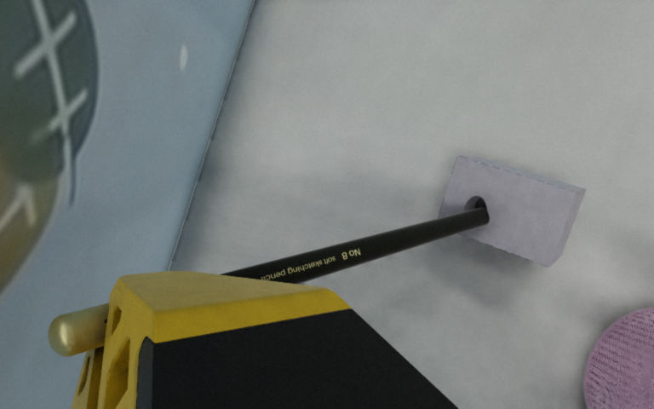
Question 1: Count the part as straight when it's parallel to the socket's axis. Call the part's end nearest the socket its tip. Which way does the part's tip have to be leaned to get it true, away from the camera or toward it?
Away
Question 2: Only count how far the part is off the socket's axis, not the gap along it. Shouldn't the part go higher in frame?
Yes
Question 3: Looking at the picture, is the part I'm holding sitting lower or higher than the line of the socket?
lower
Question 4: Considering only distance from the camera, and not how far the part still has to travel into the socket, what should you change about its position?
Move it farther from the camera
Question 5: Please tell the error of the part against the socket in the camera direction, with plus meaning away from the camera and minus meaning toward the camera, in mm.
-2.1 mm
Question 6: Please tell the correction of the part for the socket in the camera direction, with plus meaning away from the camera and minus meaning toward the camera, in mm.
+2.1 mm
